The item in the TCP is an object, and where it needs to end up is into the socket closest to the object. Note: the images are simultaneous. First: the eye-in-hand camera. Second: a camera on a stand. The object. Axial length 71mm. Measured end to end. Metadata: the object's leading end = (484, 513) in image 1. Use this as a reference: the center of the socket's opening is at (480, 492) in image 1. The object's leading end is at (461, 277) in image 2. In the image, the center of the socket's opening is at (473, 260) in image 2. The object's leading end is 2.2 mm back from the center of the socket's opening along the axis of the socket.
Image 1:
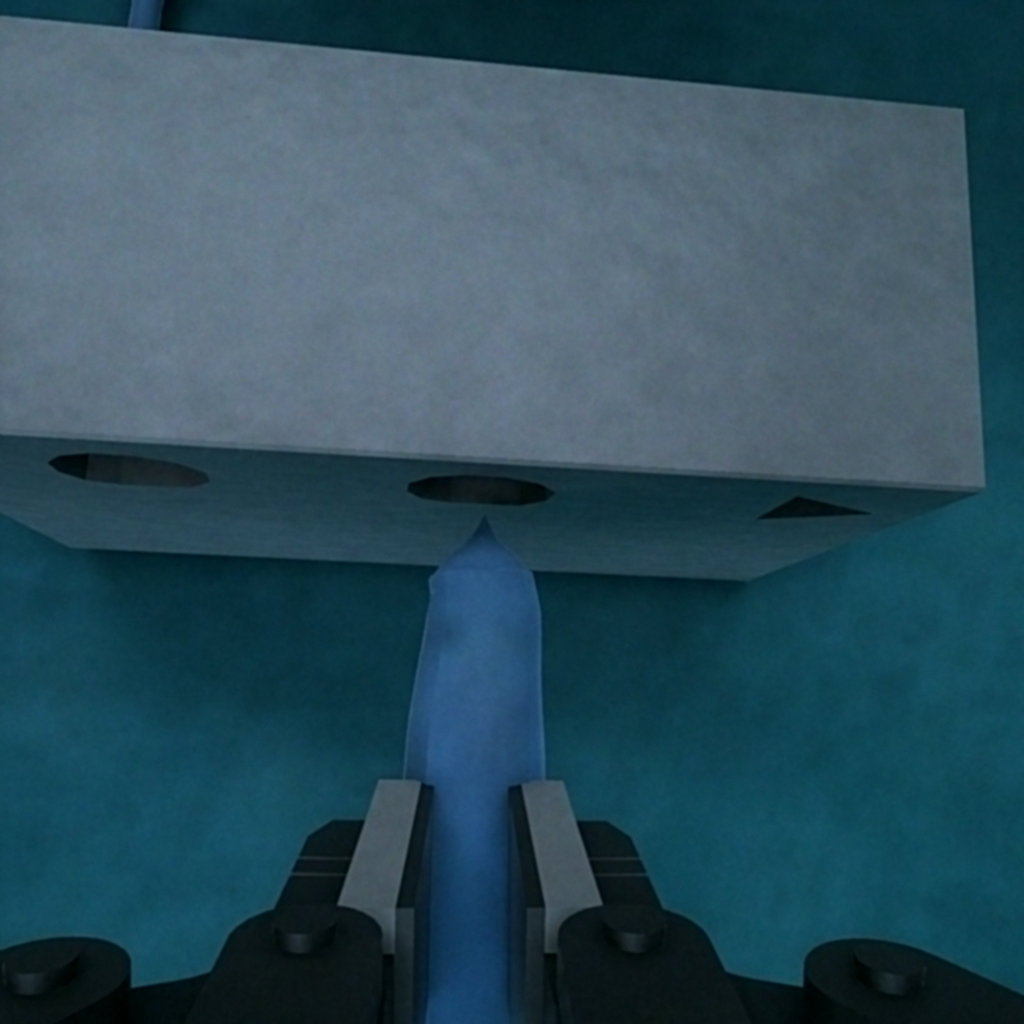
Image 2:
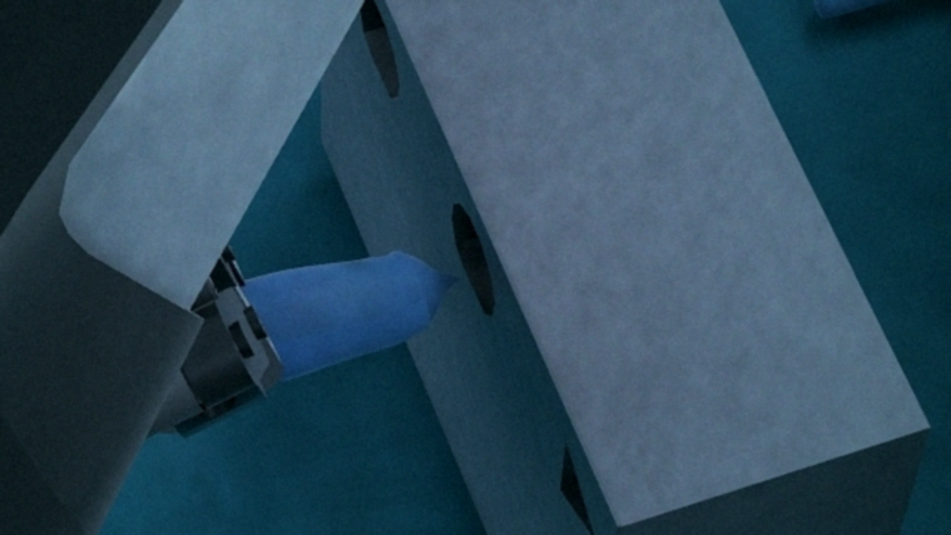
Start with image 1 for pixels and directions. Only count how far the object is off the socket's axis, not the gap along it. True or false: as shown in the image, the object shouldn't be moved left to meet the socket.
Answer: False

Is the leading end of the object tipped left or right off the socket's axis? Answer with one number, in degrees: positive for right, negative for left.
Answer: 0
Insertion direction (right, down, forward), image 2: [0.94, -0.28, 0.21]

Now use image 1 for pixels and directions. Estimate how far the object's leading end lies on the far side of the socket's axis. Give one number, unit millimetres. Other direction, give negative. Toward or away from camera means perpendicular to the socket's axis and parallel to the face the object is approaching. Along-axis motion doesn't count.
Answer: 2.8

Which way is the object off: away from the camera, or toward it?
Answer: away
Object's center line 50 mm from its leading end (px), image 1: (467, 921)

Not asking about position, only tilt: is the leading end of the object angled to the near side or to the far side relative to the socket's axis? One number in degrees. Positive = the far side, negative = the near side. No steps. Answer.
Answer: 3

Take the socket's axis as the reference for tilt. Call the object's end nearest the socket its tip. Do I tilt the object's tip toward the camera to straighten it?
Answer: Yes.
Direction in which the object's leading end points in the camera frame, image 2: [0.93, -0.25, 0.25]
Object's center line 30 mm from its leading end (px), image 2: (281, 326)
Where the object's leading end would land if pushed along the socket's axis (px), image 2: (474, 273)
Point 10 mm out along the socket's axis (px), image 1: (477, 569)
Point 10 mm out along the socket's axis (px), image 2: (413, 278)
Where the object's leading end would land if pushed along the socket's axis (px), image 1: (485, 496)

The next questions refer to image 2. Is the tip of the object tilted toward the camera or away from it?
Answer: away
